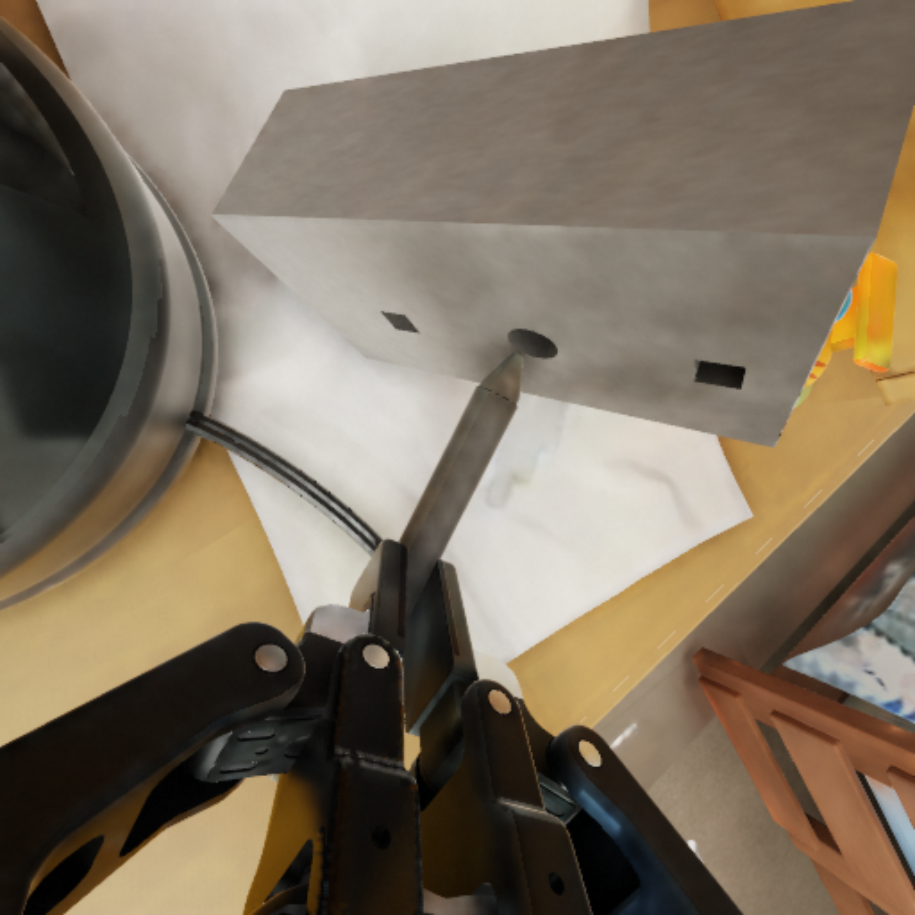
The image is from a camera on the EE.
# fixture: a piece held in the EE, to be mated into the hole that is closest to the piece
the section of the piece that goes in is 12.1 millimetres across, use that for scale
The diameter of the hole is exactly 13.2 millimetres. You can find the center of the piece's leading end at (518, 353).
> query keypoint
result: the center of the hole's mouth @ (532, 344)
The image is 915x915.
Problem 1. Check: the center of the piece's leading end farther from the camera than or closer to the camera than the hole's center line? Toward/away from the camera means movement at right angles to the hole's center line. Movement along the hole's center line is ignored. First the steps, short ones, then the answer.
Leading end at (518, 353), hole at (532, 344)
Gap along the axis ≈ 1.5 mm
Pushed straight in, it lands at (521, 348)
Its miss has a component of 8.3 px farther from the camera
Scale that way ≈ 1.73 px/mm
Offset = 8.3 / 1.73 = 4.8 mm
Answer: Farther

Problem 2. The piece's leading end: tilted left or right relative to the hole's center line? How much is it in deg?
Right, 4°

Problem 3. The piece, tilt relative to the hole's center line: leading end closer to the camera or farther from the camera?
Closer
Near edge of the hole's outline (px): (537, 332)
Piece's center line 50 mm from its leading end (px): (432, 524)
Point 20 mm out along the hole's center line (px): (502, 415)
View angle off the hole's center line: 64°
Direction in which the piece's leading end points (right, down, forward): [0.45, -0.89, -0.07]
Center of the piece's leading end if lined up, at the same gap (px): (530, 349)
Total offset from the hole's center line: 5.3 mm
